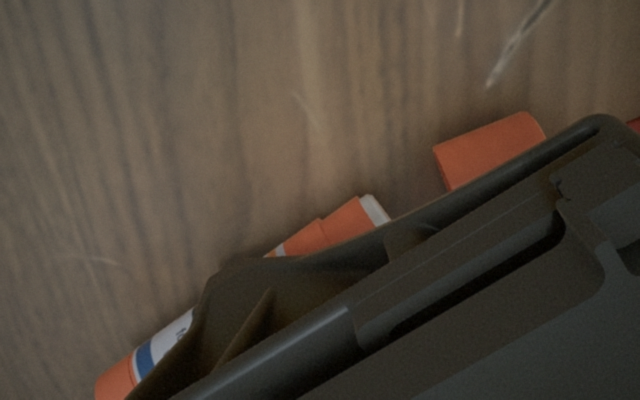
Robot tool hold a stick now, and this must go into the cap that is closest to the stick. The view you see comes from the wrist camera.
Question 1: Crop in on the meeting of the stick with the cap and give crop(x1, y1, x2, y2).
crop(340, 100, 550, 310)
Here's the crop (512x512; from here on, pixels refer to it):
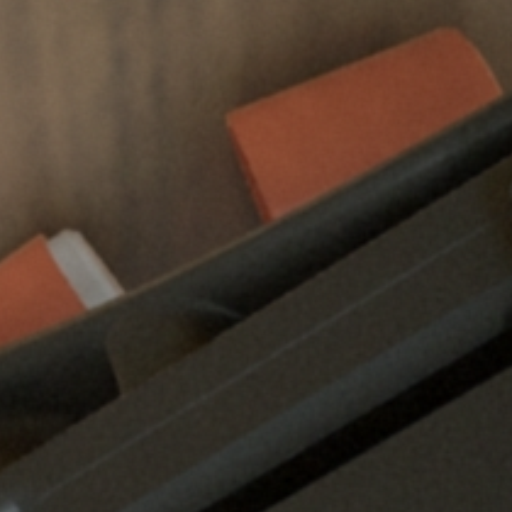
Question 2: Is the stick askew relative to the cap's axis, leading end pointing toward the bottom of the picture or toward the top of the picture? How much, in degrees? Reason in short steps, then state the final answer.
Leading end at [125, 299]
10 mm back along its center line: [53, 350]
If it were straight, that would be at [43, 331]
The difference has a component of 21.4 px toward the bottom of the picture
At about 8.84 px/mm, that's 21.4 / 8.84 = 2.4 mm
Its rear end leans asin(2.4 / 10) = 14° that way, so its leading end points toward the top of the picture
=> 14° up
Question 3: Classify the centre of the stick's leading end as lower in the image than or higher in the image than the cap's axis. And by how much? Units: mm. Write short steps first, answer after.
Leading end at [125, 299], cap at [268, 223]
Gap along the axis ≈ 17.8 mm
Pushed straight in, it lands at [275, 240]
Its miss has a component of 18.2 px toward the bottom of the picture
Scale that way ≈ 9.06 px/mm
Offset = 18.2 / 9.06 = 2.0 mm
=> 2.0 mm lower
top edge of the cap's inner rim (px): [228, 124]
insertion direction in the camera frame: [0.92, -0.37, -0.14]
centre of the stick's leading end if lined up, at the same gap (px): [118, 282]
